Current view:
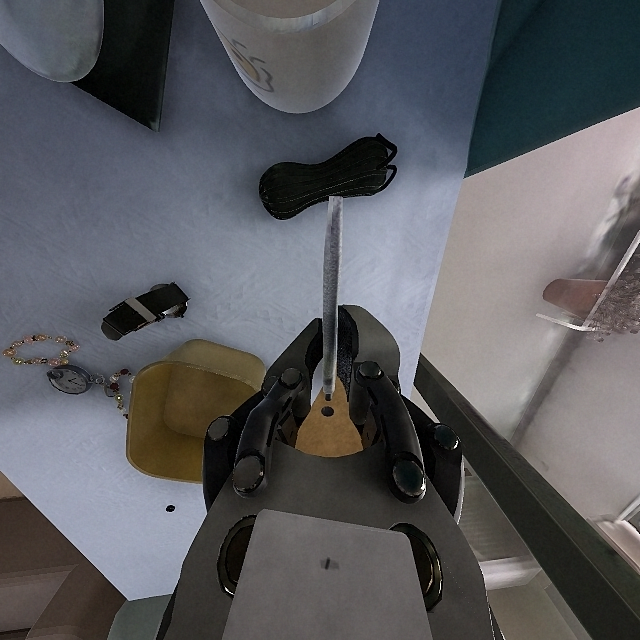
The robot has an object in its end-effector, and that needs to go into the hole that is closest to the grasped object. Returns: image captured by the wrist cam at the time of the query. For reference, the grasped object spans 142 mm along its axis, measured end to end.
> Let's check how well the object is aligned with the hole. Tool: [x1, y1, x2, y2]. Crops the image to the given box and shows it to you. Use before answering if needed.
[280, 350, 380, 450]
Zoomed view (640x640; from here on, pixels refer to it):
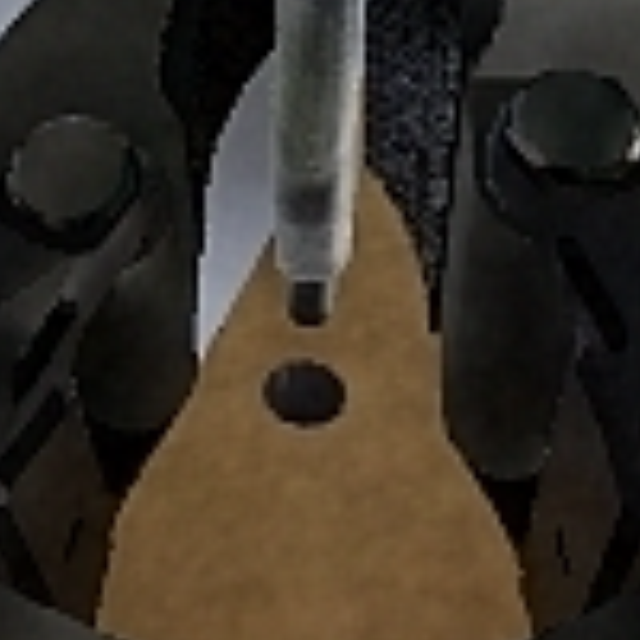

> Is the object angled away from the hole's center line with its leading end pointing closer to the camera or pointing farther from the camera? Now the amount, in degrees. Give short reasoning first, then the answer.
If it were straight, the object would be seen about 47° from end-on
It's seen about 38° from end-on
Its back end leans 47 - 38 = 9° closer to the camera, so its leading end points farther from the camera
=> farther, 9°

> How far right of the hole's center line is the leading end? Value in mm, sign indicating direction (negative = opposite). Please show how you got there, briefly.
Leading end at (309, 307), hole at (305, 393)
Gap along the axis ≈ 10.7 mm
Pushed straight in, it lands at (304, 370)
Its miss has a component of 1.8 px left
Scale that way ≈ 7.67 px/mm
Offset = 1.8 / 7.67 = 0.2 mm
=> -0.2

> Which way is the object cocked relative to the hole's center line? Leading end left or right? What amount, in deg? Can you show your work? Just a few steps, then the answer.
Leading end at (309, 307)
30 mm back along its center line: (315, 140)
If it were straight, that would be at (323, 113)
The difference has a component of 6.1 px left
At about 8.45 px/mm, that's 6.1 / 8.45 = 0.7 mm
Its back end leans asin(0.7 / 30) = 1° that way, so its leading end points right
=> right, 1°

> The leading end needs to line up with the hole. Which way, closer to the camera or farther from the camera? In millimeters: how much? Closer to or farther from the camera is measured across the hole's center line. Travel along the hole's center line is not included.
closer, 3.8 mm

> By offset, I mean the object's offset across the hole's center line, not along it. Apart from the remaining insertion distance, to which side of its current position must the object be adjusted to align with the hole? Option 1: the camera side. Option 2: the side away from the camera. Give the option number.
1

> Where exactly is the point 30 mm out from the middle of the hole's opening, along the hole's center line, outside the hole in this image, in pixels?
(318, 205)

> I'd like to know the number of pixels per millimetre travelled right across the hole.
7.7

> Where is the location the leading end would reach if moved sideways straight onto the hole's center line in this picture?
(309, 329)
